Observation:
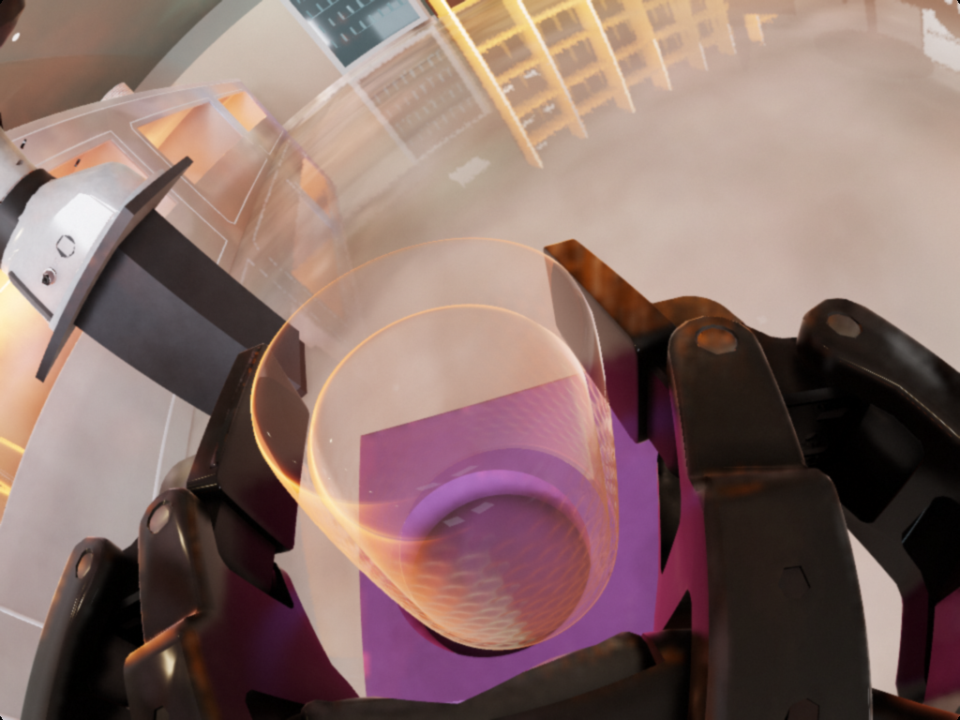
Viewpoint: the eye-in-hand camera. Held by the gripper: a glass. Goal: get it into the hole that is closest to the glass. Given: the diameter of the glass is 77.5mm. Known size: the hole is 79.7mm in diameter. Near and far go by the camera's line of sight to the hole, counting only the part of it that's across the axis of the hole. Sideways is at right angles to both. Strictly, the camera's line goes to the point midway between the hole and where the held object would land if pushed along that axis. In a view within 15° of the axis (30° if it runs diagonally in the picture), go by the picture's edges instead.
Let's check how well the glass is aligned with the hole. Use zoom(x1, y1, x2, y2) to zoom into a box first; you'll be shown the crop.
zoom(170, 160, 730, 720)
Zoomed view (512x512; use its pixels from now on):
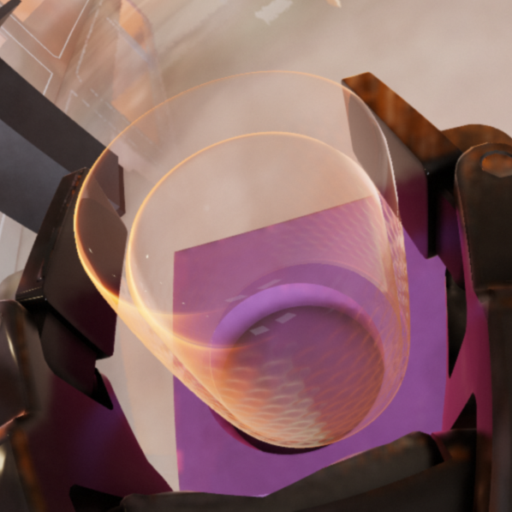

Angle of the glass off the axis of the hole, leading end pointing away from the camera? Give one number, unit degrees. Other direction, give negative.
1

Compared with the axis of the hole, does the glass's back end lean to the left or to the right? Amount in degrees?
1° right

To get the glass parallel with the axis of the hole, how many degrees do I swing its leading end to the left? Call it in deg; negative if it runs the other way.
-1

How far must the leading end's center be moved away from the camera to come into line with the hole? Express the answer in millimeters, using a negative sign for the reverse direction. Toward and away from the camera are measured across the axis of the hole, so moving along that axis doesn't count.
5.5

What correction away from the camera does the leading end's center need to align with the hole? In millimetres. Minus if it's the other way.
5.5
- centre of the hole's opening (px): [288, 362]
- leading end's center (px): [303, 345]
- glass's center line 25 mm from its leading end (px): [289, 318]
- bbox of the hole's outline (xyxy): [201, 283, 384, 454]
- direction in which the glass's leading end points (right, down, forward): [0.21, 0.70, 0.68]
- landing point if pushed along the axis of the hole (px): [312, 362]
